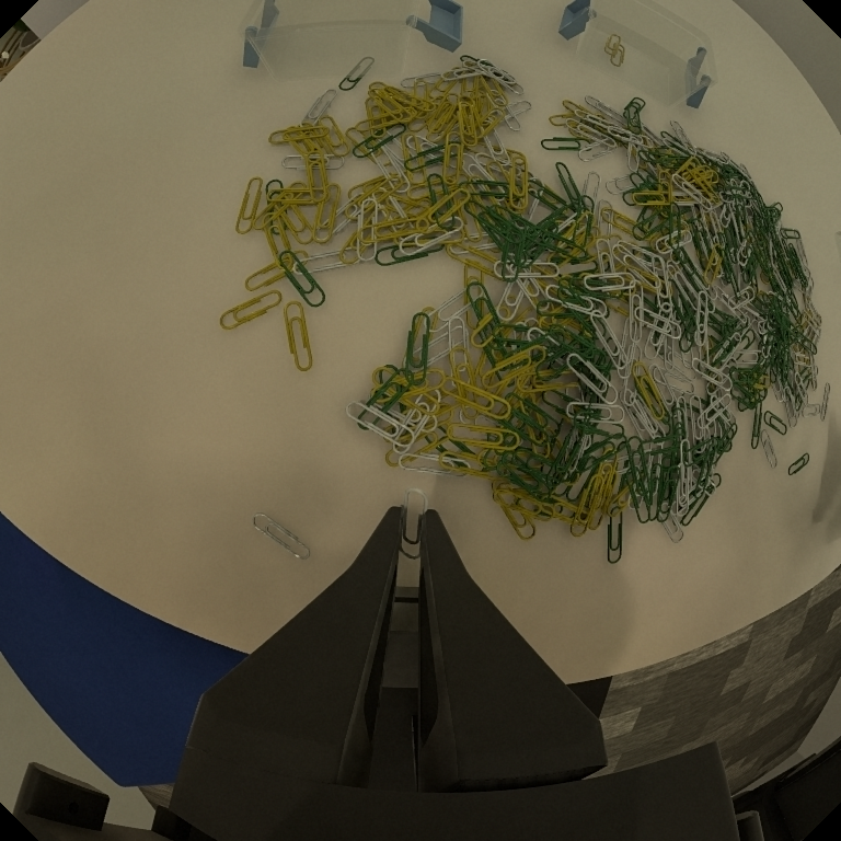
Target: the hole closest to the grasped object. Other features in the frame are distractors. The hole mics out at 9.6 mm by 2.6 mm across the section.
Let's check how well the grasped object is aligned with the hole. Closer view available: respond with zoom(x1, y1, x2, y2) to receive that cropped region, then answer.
zoom(300, 460, 500, 660)
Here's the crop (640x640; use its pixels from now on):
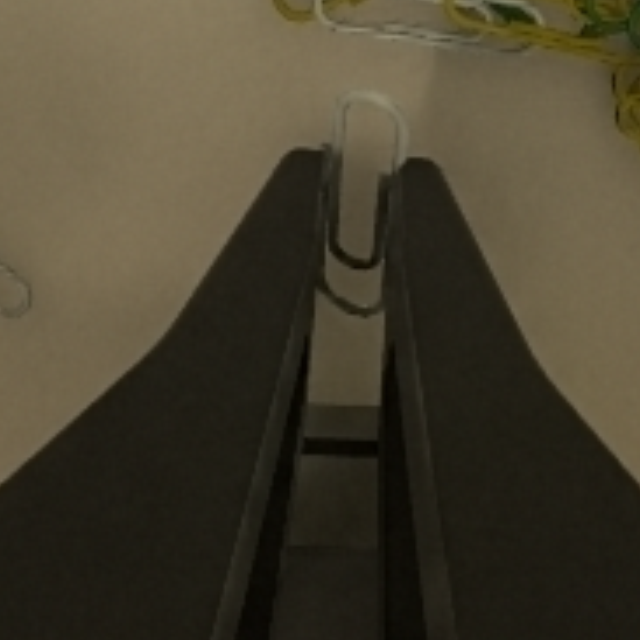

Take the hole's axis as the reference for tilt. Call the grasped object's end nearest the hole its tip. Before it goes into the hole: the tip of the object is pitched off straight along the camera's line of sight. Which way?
Away from the lens

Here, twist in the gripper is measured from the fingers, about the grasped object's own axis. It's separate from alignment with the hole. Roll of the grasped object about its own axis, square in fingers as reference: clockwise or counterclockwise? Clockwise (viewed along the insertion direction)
clockwise

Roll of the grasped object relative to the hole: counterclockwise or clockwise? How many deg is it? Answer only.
25 degrees clockwise

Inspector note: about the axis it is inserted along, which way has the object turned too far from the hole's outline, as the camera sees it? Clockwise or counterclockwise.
clockwise

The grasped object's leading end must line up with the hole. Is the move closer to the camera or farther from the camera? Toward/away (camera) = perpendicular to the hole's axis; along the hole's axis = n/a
closer

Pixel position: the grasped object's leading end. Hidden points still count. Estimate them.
[349, 312]

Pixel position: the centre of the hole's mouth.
[333, 447]

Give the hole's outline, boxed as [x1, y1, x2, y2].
[286, 437, 380, 457]

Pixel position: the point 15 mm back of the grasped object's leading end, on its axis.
[357, 207]

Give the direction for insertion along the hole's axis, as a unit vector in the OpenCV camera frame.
[-0.07, 0.93, 0.36]

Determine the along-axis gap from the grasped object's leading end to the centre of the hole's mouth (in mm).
15.8

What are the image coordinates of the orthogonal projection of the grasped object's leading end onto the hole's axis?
[340, 336]

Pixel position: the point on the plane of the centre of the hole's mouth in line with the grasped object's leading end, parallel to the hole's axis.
[341, 422]
